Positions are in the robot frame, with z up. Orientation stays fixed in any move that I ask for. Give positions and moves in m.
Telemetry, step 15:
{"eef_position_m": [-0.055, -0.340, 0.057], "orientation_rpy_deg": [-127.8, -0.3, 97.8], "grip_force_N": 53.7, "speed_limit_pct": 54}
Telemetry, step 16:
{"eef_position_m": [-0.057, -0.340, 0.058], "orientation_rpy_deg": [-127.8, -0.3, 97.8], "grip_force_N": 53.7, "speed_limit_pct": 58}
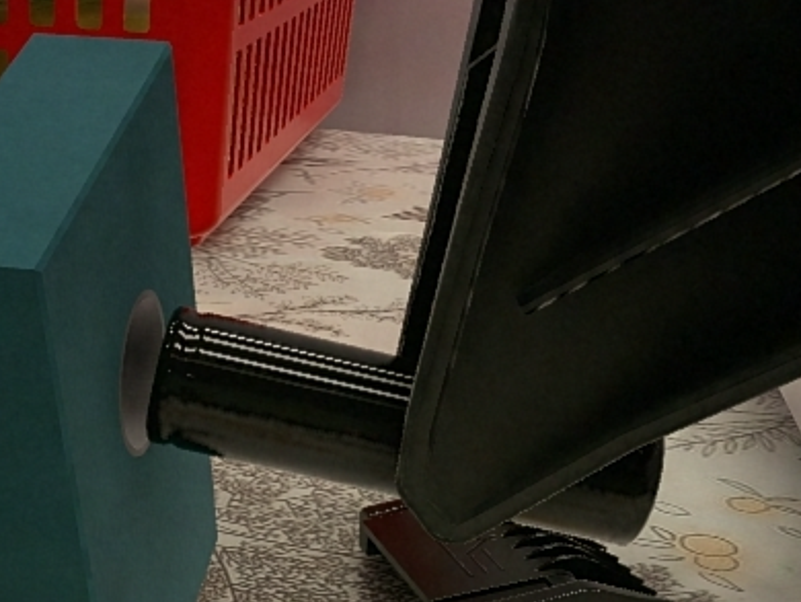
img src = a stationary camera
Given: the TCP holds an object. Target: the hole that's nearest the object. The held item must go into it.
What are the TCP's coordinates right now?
[-0.057, -0.340, 0.058]
